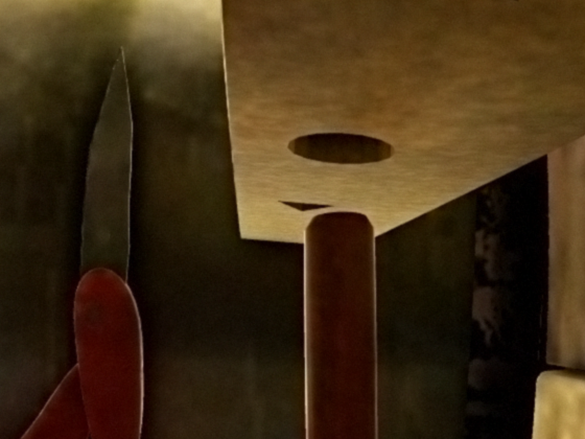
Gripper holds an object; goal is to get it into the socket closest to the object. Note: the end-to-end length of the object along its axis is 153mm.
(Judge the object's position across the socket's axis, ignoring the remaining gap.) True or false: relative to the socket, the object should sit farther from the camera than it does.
False

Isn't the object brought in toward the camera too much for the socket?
No

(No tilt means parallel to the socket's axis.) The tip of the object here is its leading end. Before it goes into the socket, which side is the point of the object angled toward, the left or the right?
It's angled toward the left.

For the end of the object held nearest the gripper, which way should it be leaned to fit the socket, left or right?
left
